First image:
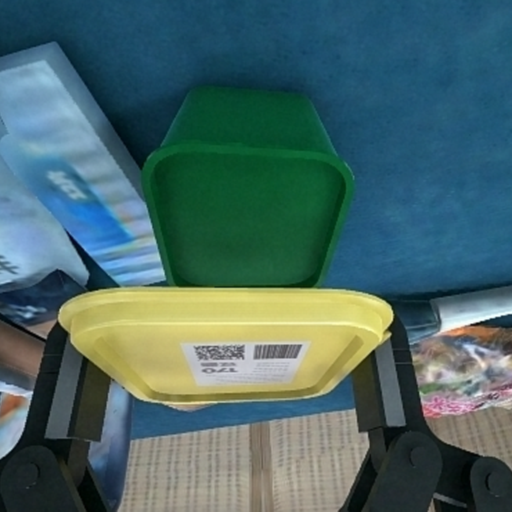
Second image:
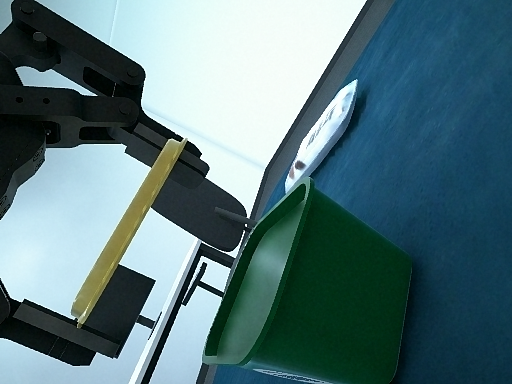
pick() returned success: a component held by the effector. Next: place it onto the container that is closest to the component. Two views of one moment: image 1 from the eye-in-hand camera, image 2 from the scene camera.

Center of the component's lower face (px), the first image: (236, 354)
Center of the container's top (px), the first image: (248, 240)
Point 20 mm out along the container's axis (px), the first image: (248, 282)
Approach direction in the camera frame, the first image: [-0.04, -0.77, 0.63]
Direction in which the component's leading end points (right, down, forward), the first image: [-0.04, -0.85, 0.52]
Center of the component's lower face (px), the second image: (131, 236)
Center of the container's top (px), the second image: (250, 274)
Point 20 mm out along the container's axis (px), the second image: (207, 254)
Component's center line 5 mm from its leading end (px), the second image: (120, 231)
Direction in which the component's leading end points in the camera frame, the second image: [0.84, 0.49, 0.23]
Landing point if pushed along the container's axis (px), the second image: (241, 286)
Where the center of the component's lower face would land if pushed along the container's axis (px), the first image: (239, 224)

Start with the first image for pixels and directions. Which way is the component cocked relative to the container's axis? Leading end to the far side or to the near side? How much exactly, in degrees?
8° to the near side

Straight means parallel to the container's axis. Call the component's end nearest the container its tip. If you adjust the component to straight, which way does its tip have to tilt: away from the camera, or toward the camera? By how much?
Away from the camera, 8 degrees

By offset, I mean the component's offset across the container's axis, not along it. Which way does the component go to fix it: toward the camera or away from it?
Away from the camera, 10 mm.

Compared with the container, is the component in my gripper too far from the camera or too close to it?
It's too close to the camera.

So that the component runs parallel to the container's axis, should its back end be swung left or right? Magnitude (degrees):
1° left

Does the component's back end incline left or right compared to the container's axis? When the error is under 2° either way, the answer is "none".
none
